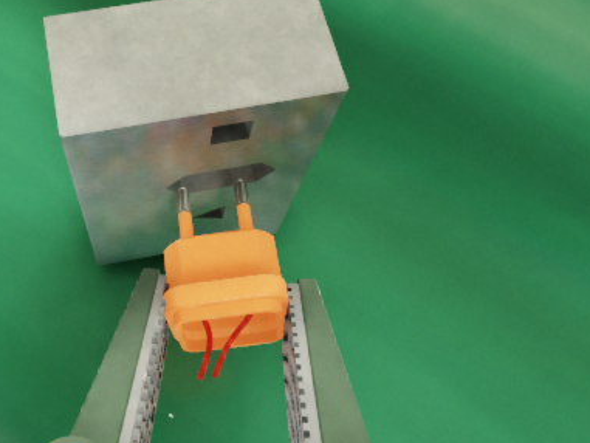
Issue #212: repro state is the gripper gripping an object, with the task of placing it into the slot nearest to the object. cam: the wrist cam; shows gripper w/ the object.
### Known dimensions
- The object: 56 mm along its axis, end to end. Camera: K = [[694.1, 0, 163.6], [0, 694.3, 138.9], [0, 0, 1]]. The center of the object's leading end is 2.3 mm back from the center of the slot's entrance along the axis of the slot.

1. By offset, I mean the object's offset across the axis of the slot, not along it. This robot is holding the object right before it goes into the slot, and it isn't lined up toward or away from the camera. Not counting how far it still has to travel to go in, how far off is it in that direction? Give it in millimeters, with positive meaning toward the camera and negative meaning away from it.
+3.5 mm
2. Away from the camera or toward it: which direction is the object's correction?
Away from the camera.
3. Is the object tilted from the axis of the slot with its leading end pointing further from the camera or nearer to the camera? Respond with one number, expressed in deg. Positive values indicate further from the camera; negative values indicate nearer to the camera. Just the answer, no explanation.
9
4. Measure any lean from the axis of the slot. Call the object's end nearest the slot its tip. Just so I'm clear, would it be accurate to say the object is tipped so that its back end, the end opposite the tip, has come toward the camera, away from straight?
Yes
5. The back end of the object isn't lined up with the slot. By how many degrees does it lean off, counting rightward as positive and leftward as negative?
-5°
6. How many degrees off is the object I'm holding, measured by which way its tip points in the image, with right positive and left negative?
5°
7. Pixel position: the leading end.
x=210, y=184
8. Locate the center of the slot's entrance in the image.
x=221, y=178
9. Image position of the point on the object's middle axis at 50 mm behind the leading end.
x=232, y=347
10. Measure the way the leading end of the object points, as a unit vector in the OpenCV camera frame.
[-0.08, -0.83, 0.55]
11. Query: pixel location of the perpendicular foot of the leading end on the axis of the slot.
x=222, y=185
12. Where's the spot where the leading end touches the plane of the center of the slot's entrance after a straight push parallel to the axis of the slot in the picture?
x=208, y=177
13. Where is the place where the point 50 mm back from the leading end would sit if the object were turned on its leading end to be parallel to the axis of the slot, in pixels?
x=248, y=350
